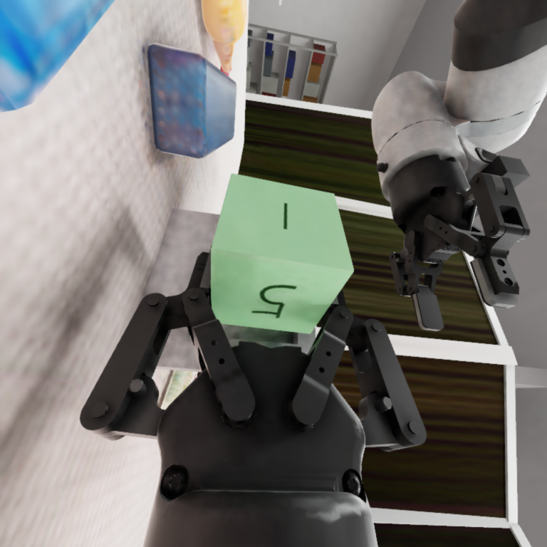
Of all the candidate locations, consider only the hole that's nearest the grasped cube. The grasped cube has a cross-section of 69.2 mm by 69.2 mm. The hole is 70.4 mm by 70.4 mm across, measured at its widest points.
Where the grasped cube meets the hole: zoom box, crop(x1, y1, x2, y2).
crop(80, 170, 300, 390)
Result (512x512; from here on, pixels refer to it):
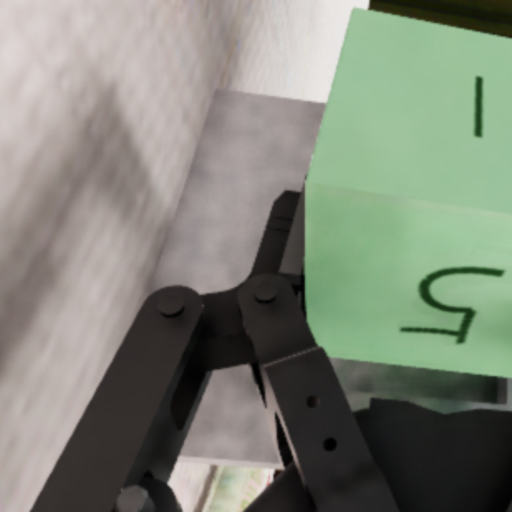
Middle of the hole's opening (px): (408, 292)
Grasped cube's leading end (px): (428, 274)
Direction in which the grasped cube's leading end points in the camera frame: [-0.20, 0.63, 0.75]
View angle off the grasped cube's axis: 38°
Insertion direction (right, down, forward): [-0.13, 0.45, 0.89]
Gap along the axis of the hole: 1.1 cm
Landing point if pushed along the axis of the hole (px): (425, 286)

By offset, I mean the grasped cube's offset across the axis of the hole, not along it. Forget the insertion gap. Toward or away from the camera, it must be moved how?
Toward the camera

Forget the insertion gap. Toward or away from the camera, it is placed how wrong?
Too far away from the camera

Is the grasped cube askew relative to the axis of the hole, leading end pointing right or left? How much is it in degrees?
Left, 2°

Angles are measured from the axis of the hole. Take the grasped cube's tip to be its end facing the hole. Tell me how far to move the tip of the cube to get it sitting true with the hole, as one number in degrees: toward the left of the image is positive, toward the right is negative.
-2°

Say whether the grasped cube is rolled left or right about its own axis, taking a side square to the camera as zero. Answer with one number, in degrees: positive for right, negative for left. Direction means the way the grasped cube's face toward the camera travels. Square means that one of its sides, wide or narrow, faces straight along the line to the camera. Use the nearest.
10

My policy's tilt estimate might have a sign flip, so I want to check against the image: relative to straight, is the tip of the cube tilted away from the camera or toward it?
The tip is tilted toward the camera.

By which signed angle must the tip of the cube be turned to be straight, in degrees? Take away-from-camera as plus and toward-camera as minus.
+14°

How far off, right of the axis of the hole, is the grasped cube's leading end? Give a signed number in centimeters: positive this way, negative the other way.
0.5

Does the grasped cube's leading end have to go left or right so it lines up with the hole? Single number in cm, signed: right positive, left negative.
-0.5
